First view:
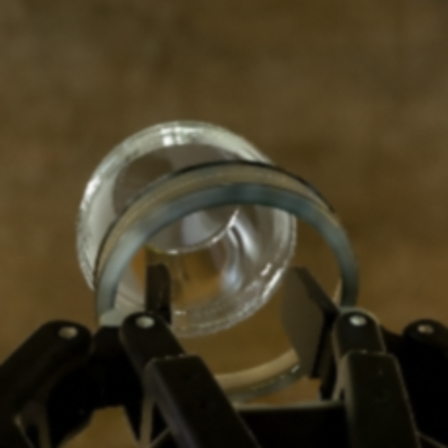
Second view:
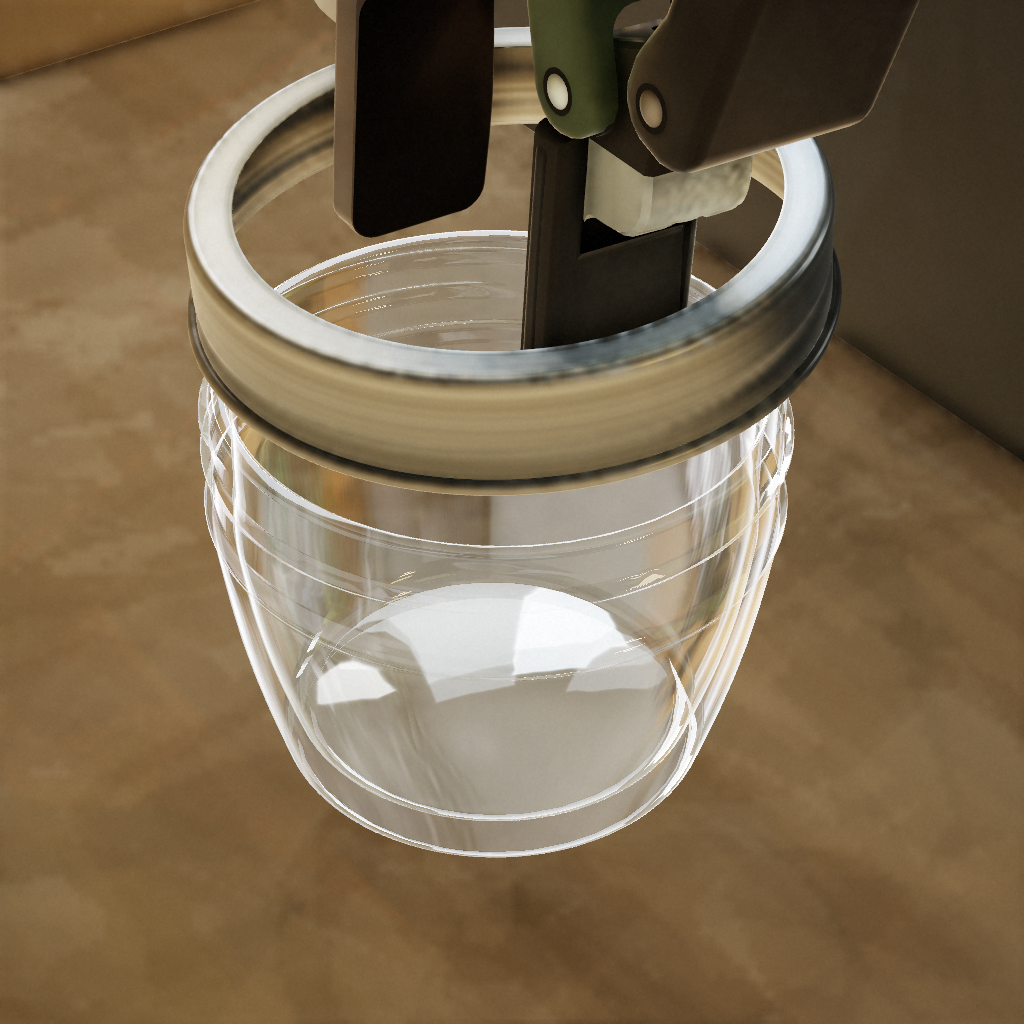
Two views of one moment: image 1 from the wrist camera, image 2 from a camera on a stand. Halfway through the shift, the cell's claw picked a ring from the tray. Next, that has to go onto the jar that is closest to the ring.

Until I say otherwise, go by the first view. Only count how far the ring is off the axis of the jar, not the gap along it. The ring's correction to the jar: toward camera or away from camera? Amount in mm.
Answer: Toward camera, 7.2 mm.

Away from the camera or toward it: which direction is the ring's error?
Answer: Away from the camera.

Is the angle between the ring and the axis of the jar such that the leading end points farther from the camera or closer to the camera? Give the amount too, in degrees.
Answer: Closer, 4°

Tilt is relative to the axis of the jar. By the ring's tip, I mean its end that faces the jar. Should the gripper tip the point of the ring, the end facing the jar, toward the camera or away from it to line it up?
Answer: Away from it
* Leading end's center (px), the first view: (223, 282)
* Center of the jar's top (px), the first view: (189, 244)
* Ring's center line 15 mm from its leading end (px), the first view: (230, 308)
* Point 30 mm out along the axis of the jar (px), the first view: (198, 282)
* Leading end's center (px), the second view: (513, 292)
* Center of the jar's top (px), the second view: (497, 378)
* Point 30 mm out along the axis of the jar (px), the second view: (499, 197)
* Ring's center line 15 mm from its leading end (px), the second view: (507, 199)
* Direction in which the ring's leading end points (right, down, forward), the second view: [0.05, 0.77, 0.64]
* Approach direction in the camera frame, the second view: [-0.01, 0.80, 0.60]
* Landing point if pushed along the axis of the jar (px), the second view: (511, 422)
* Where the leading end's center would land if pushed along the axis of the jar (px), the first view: (215, 255)
